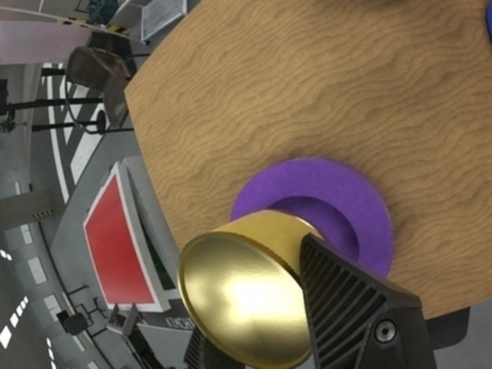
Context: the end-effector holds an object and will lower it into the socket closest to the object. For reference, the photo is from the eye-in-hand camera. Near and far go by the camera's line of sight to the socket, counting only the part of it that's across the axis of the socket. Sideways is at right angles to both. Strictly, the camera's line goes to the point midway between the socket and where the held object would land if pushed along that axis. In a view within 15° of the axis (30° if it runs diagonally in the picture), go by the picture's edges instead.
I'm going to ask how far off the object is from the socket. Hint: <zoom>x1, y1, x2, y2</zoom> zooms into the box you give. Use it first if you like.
<zoom>200, 120, 410, 330</zoom>
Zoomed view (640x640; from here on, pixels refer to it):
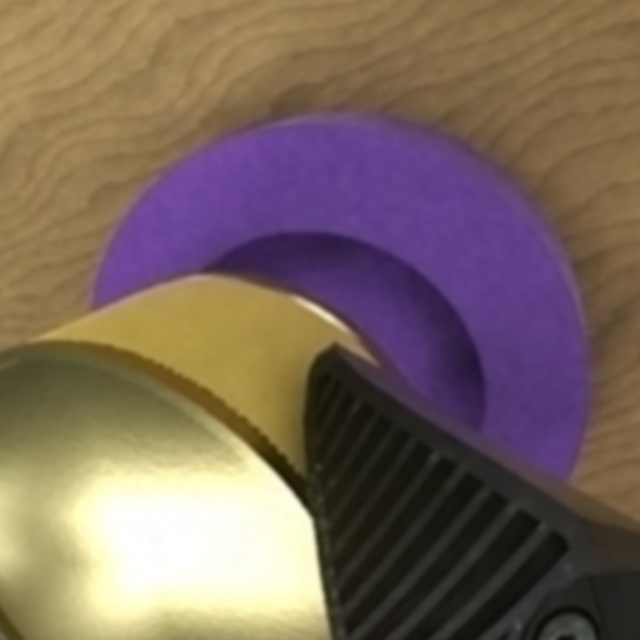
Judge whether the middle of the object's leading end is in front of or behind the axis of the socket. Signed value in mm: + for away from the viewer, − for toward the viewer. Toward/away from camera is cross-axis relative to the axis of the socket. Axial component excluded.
-1
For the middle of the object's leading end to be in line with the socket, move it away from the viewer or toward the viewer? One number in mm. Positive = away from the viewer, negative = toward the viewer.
1
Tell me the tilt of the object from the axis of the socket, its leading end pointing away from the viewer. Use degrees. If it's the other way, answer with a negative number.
0.5
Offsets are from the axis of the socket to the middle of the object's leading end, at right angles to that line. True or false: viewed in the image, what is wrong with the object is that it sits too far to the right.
False
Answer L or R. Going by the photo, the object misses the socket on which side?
L
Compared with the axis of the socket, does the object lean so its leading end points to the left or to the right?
right
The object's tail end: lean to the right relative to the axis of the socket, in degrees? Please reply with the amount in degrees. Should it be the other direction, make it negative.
-4.1
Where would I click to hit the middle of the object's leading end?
[238, 466]
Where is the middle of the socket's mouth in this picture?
[313, 398]
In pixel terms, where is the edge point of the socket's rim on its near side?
[408, 263]
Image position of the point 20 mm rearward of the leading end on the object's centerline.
[180, 521]
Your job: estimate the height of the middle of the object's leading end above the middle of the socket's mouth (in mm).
34 mm
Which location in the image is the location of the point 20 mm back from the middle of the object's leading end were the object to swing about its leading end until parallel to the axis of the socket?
[186, 527]
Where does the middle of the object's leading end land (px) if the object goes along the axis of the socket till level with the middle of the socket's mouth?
[301, 387]
